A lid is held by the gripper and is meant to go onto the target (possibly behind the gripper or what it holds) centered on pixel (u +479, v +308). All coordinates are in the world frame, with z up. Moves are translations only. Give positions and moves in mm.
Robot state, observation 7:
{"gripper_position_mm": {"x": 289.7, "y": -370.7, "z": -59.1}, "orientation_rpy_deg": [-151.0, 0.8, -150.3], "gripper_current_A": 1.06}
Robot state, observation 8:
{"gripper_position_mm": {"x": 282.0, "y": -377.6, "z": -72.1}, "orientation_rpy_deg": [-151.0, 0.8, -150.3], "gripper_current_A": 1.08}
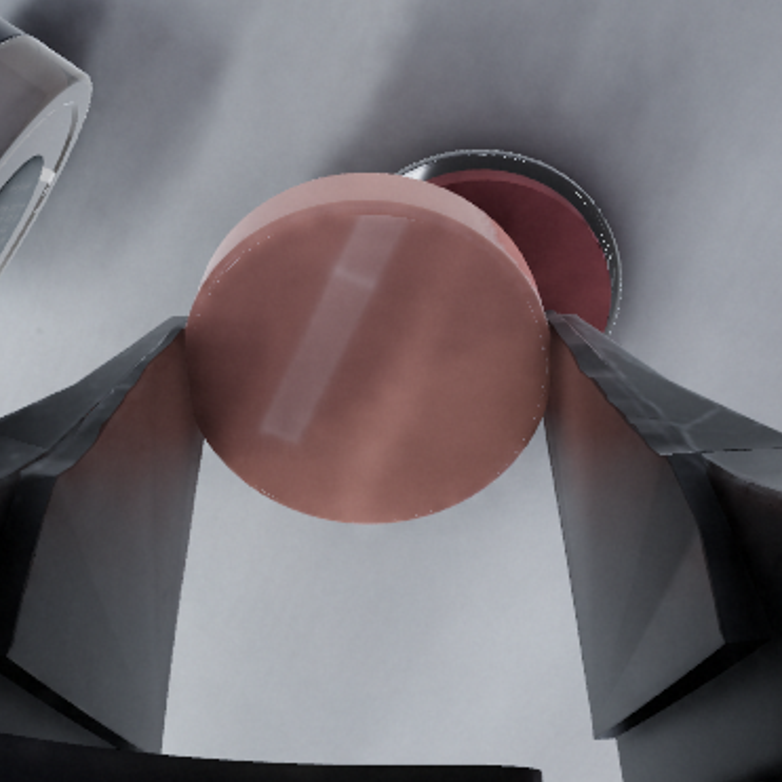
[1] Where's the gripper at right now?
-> {"x": 282.0, "y": -377.6, "z": -72.1}

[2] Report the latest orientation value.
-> [-151.0, 0.8, -150.3]

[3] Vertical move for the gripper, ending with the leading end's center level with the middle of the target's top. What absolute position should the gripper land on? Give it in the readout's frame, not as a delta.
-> {"x": 282.0, "y": -377.6, "z": -89.8}
